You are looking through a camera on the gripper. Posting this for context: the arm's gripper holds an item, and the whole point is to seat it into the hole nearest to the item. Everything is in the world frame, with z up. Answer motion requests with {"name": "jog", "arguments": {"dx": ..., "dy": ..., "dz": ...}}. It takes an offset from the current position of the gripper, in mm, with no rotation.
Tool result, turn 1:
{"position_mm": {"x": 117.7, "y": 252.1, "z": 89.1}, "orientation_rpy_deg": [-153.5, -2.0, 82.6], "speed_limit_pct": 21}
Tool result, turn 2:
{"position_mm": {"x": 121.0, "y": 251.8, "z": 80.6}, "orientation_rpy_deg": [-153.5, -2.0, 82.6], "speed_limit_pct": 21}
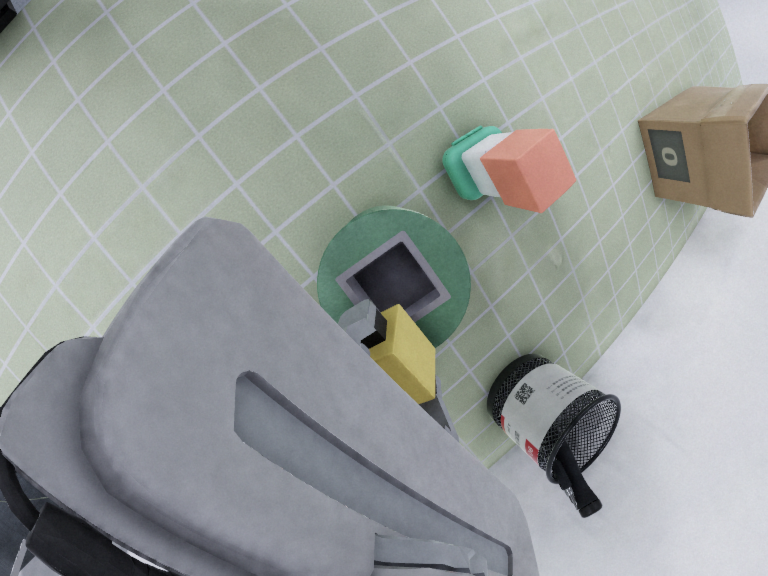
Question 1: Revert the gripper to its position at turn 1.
{"name": "jog", "arguments": {"dx": -3.3, "dy": 0.3, "dz": 8.5}}
